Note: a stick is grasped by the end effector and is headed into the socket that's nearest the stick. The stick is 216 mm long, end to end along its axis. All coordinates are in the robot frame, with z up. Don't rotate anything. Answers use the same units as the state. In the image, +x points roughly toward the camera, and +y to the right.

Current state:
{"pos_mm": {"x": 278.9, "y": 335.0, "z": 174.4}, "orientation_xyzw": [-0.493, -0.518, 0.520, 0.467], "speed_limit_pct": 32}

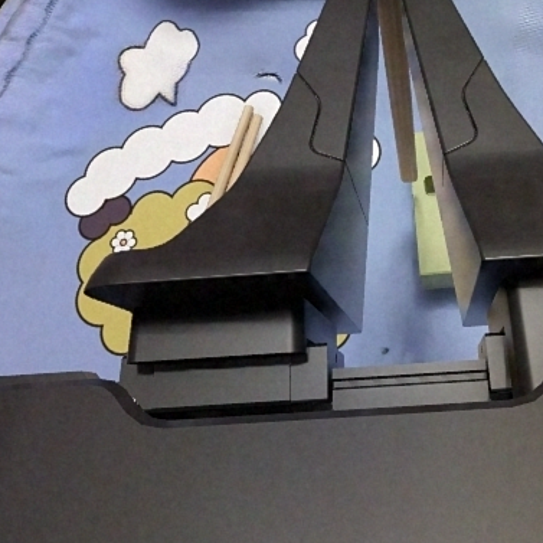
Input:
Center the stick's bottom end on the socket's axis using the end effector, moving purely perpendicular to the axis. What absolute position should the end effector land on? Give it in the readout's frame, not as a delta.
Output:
{"x": 276.2, "y": 343.9, "z": 174.4}
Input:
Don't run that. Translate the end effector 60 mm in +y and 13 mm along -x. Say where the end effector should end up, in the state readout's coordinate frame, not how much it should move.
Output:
{"x": 265.9, "y": 395.0, "z": 174.4}
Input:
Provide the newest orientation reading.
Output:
[-0.493, -0.518, 0.520, 0.467]
